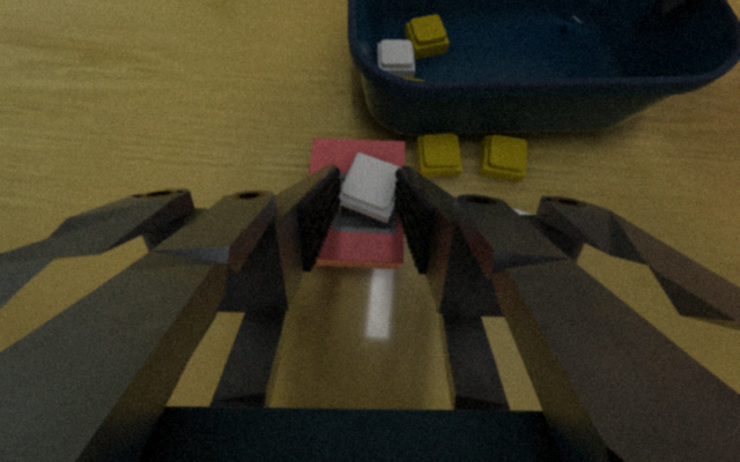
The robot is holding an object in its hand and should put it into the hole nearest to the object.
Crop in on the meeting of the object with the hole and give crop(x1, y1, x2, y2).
crop(270, 120, 400, 250)
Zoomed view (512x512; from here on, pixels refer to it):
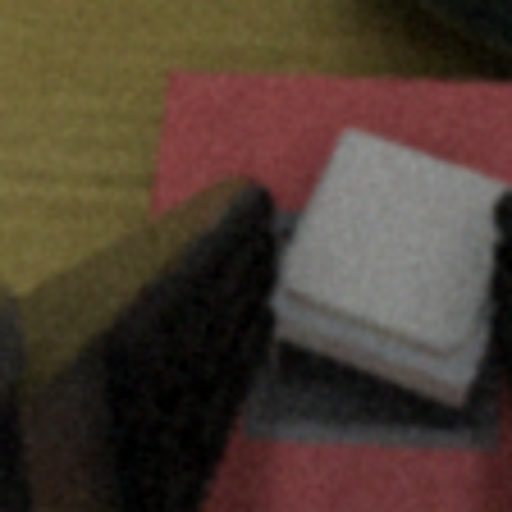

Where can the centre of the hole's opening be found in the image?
(376, 325)

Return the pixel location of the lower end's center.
(402, 281)

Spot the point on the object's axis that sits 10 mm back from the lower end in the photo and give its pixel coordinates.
(403, 250)

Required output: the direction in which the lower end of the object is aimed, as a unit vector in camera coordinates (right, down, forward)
[0.00, 0.27, 0.96]

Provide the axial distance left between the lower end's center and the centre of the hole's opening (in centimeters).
0.5 cm

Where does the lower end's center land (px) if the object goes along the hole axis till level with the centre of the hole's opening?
(402, 293)

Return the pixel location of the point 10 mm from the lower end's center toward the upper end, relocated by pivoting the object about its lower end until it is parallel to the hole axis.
(402, 250)

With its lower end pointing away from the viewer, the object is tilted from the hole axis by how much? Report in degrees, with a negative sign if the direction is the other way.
0

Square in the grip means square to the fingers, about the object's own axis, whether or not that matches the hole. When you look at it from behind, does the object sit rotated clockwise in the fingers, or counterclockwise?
clockwise

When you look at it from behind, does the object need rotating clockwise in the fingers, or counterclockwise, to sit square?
counterclockwise

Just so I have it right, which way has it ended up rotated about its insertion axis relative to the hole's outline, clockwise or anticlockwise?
Clockwise

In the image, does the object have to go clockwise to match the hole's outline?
No.

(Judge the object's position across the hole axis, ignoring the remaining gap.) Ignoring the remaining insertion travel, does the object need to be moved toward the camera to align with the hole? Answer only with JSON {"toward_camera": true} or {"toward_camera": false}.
{"toward_camera": true}

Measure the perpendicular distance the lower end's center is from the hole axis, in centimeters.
0.7 cm
